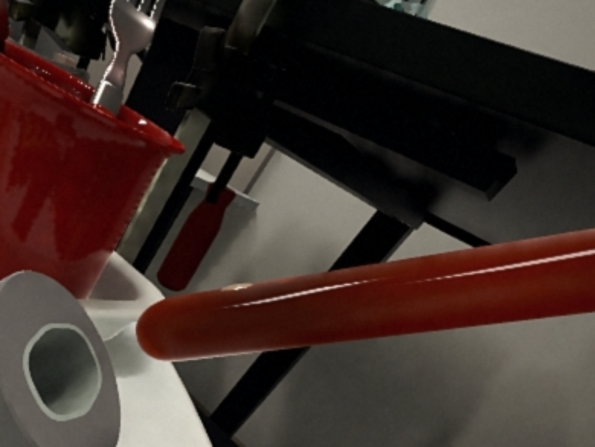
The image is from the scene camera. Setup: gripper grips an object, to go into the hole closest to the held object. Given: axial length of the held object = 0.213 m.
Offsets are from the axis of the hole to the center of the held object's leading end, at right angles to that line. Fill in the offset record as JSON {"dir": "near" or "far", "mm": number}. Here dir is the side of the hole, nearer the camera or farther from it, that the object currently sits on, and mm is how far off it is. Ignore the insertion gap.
{"dir": "far", "mm": 2.0}
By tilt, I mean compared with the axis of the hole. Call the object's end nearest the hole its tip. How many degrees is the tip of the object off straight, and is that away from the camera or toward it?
5°, toward the camera
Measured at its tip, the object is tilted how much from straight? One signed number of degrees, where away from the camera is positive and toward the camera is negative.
-5°
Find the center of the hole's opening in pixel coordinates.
[67, 369]
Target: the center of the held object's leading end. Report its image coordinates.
[137, 333]
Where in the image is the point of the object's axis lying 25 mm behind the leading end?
[306, 309]
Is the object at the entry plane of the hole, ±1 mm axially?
no
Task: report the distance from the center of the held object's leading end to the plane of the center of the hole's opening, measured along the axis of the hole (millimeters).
14.1
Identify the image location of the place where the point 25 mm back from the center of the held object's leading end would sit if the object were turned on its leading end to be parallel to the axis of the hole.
[297, 268]
